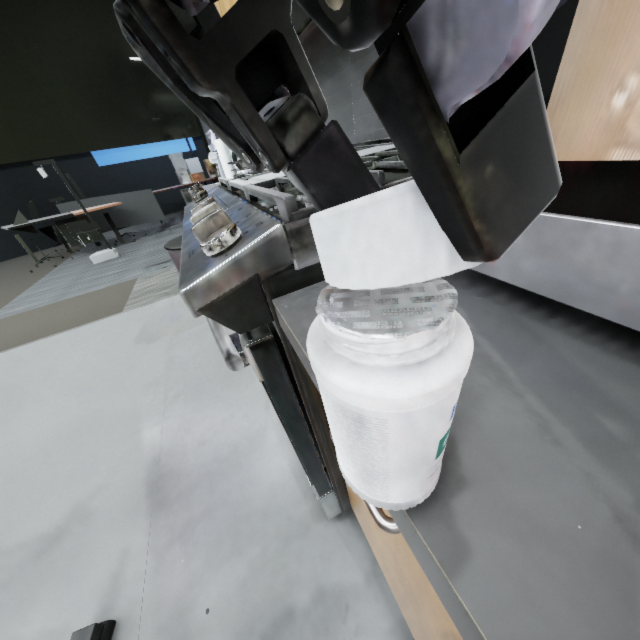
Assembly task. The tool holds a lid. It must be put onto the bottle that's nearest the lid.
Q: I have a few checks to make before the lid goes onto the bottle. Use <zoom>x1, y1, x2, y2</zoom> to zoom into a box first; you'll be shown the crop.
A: <zoom>280, 40, 630, 390</zoom>
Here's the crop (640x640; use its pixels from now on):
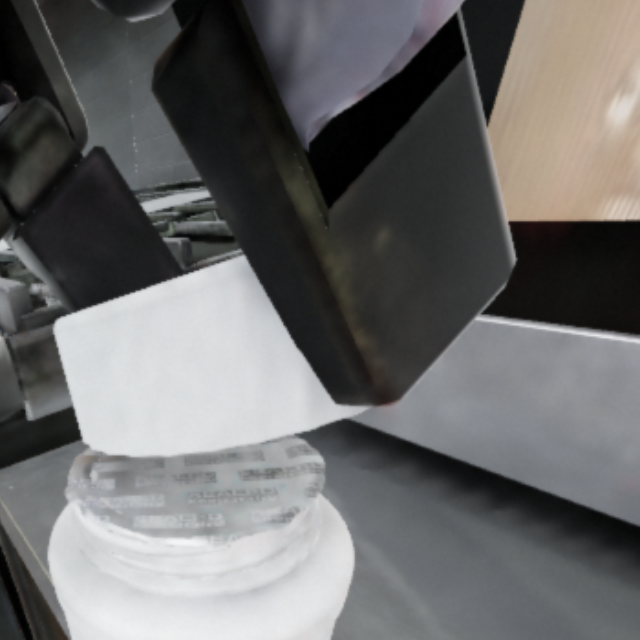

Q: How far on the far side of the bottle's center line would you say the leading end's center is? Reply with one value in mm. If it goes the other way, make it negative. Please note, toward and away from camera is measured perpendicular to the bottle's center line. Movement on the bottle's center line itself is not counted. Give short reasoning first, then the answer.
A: Leading end at (232, 394), bottle at (185, 463)
Gap along the axis ≈ 7.9 mm
Pushed straight on, it lands at (230, 437)
Its miss has a component of 24.6 px further from the camera
Scale that way ≈ 2.93 px/mm
Offset = 24.6 / 2.93 = 8.4 mm
So: 8.4

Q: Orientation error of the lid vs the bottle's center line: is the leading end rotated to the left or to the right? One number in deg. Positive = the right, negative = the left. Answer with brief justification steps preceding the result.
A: Leading end at (232, 394)
10 mm back along its center line: (222, 332)
If it were straight, that would be at (235, 332)
The difference has a component of 12.6 px to the left
At about 6.91 px/mm, that's 12.6 / 6.91 = 1.8 mm
Its tail end leans asin(1.8 / 10) = 10° that way, so its leading end points to the right
So: 10

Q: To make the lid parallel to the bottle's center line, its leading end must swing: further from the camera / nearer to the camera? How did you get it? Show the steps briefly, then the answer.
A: If it were straight, the lid would be seen about 67° from end-on
It's seen about 76° from end-on
Its tail end leans 76 - 67 = 9° further from the camera, so its leading end points nearer to the camera
So: Further
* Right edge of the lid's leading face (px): (420, 351)
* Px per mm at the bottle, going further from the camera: 3.2
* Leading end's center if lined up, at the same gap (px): (184, 419)
